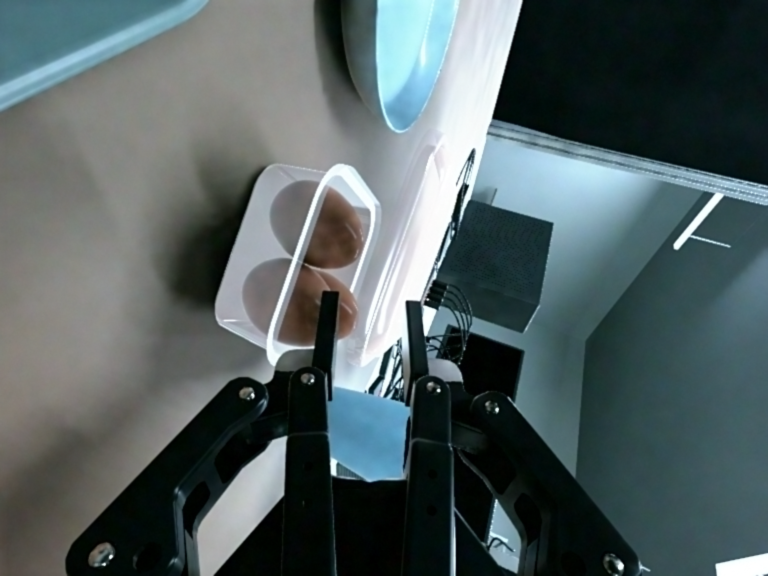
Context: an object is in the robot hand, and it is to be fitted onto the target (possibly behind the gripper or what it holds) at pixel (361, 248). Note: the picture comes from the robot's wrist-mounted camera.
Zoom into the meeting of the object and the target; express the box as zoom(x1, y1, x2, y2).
zoom(230, 50, 550, 370)
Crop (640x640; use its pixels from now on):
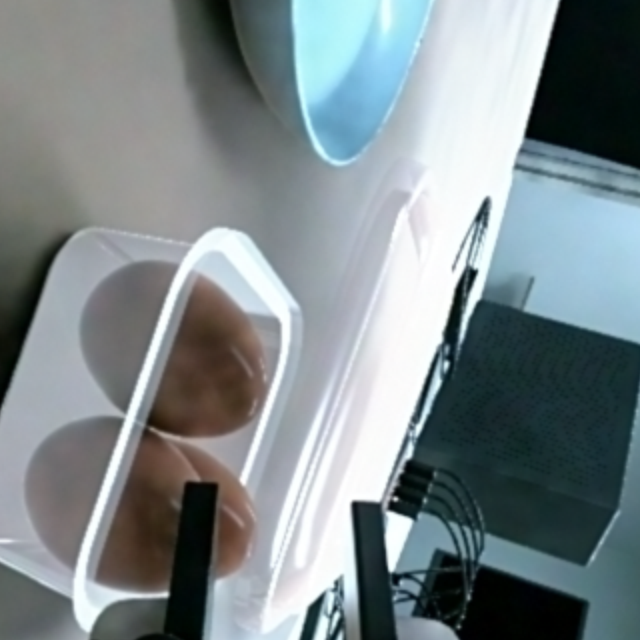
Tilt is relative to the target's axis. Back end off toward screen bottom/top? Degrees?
Toward screen bottom, 2°
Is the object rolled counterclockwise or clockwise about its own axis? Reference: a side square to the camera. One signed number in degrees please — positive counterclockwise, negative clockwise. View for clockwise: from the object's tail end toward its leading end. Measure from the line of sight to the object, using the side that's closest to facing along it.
0
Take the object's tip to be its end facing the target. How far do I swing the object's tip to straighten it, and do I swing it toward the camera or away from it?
2°, away from the camera
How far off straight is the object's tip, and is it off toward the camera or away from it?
2°, toward the camera
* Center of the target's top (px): (262, 396)
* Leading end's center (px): (344, 408)
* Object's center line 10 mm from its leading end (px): (383, 421)
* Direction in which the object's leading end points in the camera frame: [-0.92, -0.35, 0.17]
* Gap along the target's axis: 21.6 mm
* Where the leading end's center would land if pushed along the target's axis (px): (263, 382)
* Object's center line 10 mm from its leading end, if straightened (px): (383, 420)
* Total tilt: 3 degrees
